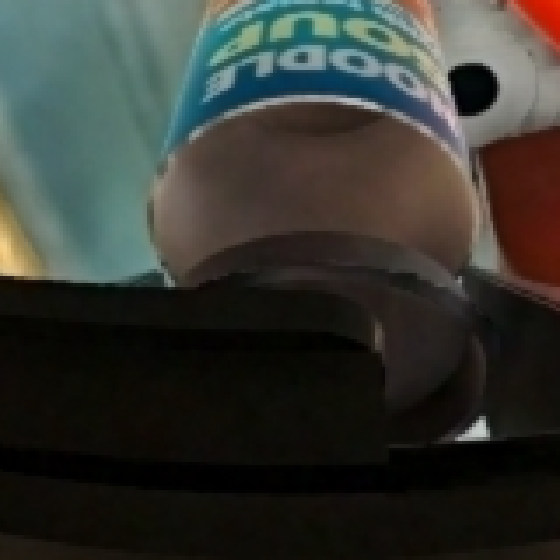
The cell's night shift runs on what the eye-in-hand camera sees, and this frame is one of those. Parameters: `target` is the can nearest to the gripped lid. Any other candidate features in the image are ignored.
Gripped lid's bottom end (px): x=316, y=343
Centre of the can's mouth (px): x=314, y=235
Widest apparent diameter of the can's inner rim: 321 px
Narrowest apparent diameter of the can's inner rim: 237 px
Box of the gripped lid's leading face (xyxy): [157, 231, 473, 426]
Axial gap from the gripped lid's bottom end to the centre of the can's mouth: 12 mm
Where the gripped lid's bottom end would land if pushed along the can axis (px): x=316, y=298

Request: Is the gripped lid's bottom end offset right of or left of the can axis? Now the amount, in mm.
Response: Right, 1 mm

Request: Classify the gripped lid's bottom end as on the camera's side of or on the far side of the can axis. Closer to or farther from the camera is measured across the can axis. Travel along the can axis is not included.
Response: Far side

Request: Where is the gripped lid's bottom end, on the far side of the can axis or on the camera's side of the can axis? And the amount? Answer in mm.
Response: Far side, 17 mm

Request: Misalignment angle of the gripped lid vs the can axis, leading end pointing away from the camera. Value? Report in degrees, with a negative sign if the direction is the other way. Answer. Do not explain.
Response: -0.7
